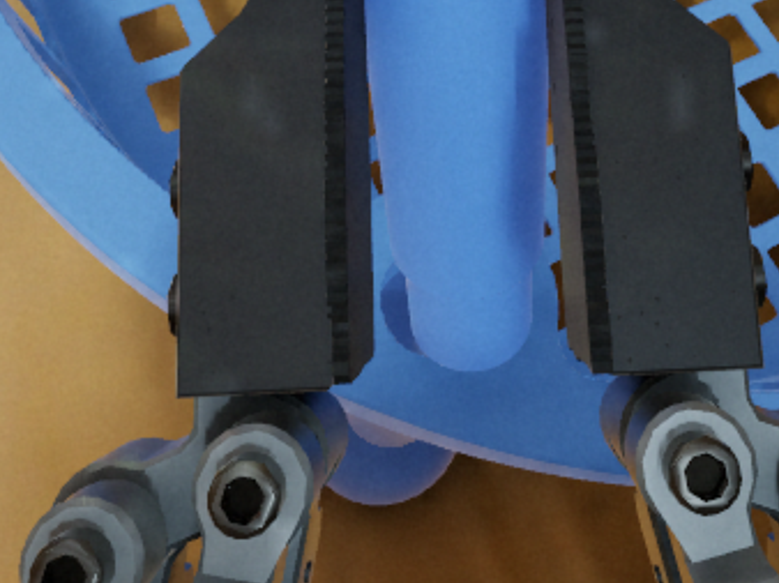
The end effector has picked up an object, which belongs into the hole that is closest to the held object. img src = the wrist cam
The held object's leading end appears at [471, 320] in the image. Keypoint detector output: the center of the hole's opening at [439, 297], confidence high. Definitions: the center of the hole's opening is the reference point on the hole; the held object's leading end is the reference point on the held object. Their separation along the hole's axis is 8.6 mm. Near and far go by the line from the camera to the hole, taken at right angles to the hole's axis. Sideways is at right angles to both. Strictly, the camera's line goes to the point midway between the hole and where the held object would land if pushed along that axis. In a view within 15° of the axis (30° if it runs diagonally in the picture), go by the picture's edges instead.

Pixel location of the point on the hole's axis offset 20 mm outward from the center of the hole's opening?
[458, 259]

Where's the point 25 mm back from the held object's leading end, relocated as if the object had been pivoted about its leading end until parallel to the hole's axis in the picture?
[503, 270]

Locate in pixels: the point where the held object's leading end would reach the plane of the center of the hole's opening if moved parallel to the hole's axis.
[462, 334]

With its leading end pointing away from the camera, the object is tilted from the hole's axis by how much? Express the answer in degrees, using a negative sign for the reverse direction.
-12.4

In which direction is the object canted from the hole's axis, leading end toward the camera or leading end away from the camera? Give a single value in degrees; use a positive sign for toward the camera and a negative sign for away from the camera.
12.4

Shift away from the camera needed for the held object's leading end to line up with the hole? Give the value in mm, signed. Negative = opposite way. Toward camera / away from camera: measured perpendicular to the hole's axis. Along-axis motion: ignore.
3.1

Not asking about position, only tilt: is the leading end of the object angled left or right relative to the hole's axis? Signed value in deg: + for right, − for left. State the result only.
18.9

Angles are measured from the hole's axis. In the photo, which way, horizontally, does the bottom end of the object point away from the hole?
Right

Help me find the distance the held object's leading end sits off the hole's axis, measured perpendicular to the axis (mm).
6.7 mm
